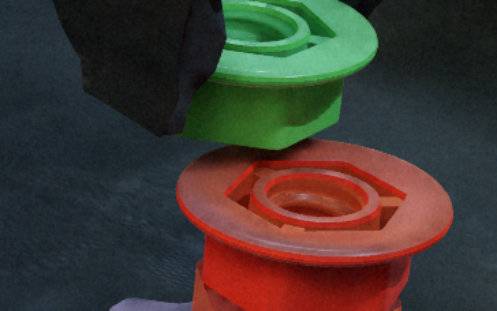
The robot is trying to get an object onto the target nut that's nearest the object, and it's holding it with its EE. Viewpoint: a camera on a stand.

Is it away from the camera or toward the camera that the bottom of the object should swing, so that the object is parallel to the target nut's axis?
toward
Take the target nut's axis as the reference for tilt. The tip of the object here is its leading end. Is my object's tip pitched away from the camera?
Yes.
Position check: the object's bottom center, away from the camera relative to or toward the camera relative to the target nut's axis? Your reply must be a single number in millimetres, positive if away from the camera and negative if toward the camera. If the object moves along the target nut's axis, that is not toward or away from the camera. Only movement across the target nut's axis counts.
18.7
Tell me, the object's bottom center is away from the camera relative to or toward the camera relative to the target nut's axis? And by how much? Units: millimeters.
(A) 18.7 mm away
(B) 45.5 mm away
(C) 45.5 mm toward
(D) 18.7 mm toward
A
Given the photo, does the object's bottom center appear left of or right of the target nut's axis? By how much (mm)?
left, 11.1 mm
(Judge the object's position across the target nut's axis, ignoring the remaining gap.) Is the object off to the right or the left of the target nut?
It's off to the left.
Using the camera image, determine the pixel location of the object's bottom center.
[239, 107]
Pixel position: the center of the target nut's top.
[317, 189]
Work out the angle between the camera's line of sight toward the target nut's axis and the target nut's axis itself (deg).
65 degrees
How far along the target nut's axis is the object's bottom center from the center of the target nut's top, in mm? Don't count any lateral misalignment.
2.5 mm
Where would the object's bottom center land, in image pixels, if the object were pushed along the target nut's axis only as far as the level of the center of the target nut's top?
[238, 124]
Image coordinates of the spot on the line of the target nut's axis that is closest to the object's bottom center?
[319, 171]
